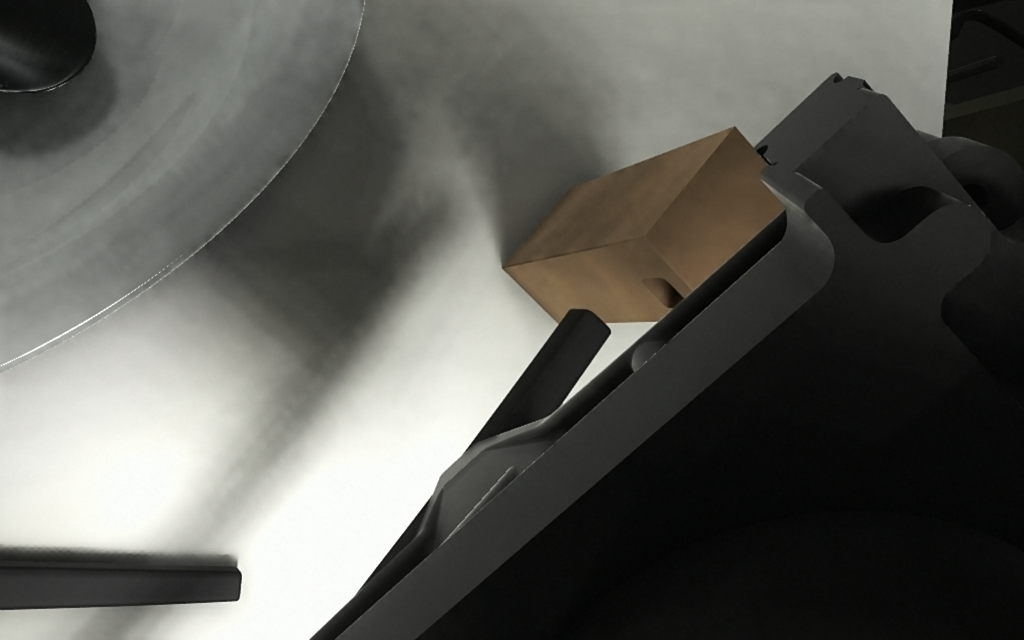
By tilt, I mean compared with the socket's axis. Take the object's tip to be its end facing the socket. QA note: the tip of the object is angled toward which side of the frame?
Left
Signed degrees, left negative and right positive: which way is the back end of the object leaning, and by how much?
+3.3°
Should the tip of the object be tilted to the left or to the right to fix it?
The tip should be tilted to the right.
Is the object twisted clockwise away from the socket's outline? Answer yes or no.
Yes
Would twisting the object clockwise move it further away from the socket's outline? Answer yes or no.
Yes
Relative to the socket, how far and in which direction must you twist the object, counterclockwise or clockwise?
Twist it 5.7° counterclockwise.
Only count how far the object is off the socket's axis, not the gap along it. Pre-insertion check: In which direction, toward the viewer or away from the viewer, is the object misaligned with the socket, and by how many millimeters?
Away from the viewer, 1.5 mm
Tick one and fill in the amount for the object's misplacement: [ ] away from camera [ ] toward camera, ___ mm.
Away from camera, 1.5 mm
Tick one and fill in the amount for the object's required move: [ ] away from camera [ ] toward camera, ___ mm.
Toward camera, 1.5 mm
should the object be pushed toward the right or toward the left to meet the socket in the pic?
toward the right
